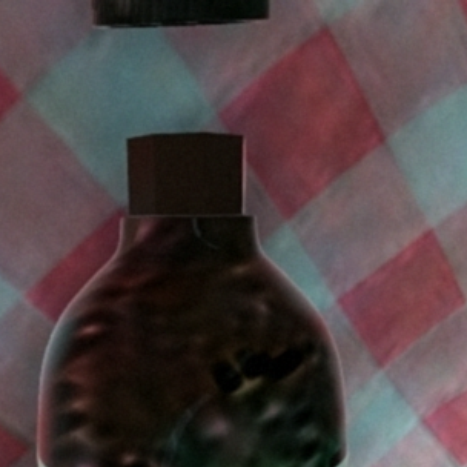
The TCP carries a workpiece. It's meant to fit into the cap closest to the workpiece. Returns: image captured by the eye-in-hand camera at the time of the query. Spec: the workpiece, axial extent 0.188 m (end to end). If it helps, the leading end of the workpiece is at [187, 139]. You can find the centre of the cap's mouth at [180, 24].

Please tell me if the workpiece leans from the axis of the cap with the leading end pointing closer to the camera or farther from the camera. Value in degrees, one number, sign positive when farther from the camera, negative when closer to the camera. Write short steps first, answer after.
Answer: If it were straight, the workpiece would be seen about 97° from end-on
It's seen about 84° from end-on
Its back end leans 97 - 84 = 13° closer to the camera, so its leading end points farther from the camera
=> 13
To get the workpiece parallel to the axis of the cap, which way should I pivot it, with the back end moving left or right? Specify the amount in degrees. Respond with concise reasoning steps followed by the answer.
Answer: Leading end at [187, 139]
50 mm back along its center line: [190, 391]
If it were straight, that would be at [194, 372]
The difference has a component of 4.1 px left
At about 4.53 px/mm, that's 4.1 / 4.53 = 0.9 mm
Its back end leans asin(0.9 / 50) = 1° that way, so its leading end points right
=> Right, 1°
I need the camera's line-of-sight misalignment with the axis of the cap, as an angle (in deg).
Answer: 89°
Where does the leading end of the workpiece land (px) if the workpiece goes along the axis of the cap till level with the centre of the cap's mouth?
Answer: [184, 25]
